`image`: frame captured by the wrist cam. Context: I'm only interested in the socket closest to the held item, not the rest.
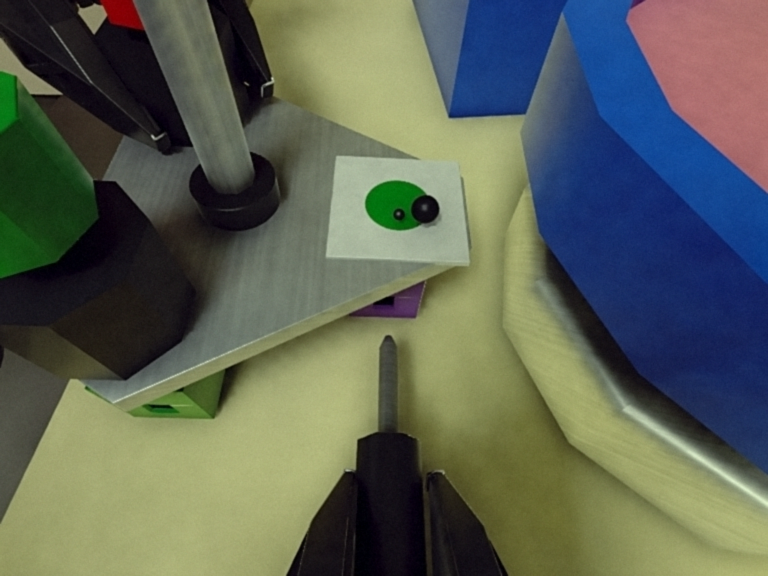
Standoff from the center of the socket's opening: 13.9 mm
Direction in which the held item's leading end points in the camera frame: [0.01, -0.76, 0.66]
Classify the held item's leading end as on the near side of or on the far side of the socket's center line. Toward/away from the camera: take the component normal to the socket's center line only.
Near side
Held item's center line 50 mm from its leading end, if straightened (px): (385, 553)
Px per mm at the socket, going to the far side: 1.6
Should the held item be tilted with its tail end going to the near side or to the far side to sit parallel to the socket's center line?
Far side
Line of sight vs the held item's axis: 56 deg
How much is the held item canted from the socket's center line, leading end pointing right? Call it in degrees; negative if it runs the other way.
-1
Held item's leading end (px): (388, 336)
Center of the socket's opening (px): (383, 302)
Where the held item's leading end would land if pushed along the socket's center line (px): (389, 291)
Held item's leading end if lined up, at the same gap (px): (382, 344)
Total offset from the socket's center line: 6.2 mm
